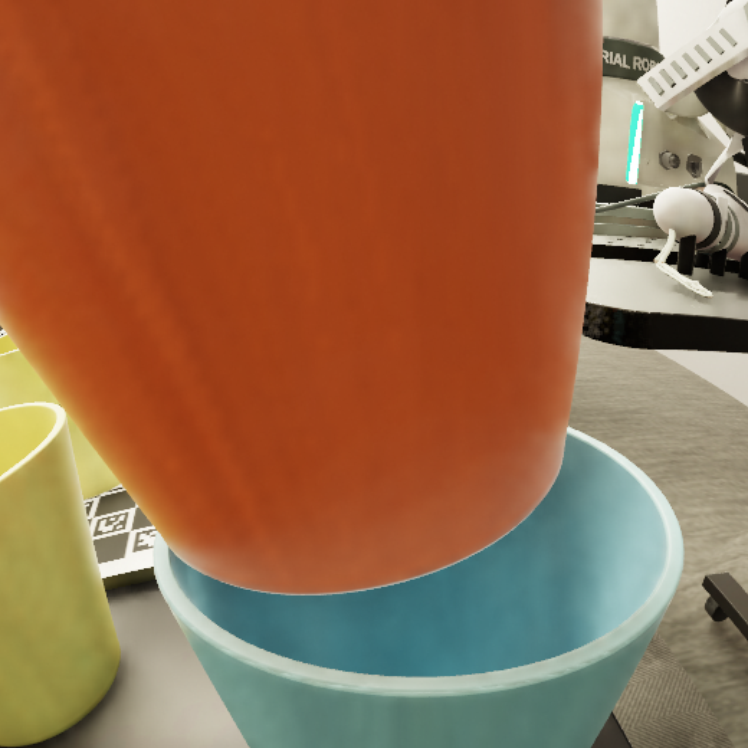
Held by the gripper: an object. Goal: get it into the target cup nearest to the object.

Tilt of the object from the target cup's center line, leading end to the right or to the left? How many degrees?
6° right
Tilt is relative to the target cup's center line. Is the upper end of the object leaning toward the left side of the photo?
Yes
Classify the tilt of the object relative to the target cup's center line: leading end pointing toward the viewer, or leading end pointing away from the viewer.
Away
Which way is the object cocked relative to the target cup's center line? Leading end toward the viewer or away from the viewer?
Away
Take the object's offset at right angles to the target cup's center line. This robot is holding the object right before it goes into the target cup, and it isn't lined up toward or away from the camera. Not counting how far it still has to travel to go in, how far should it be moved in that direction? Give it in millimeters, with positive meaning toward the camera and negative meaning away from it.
+0.7 mm
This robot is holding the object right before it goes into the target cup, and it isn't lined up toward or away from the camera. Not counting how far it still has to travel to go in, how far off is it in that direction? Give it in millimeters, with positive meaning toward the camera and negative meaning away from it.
-0.7 mm
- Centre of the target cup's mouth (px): (417, 493)
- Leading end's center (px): (354, 453)
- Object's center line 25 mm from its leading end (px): (310, 290)
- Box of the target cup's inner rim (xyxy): [168, 404, 665, 673]
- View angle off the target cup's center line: 61°
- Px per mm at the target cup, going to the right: 6.8
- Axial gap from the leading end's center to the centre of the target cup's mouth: 6.8 mm
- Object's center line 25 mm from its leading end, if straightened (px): (335, 280)
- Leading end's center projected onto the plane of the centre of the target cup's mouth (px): (358, 494)
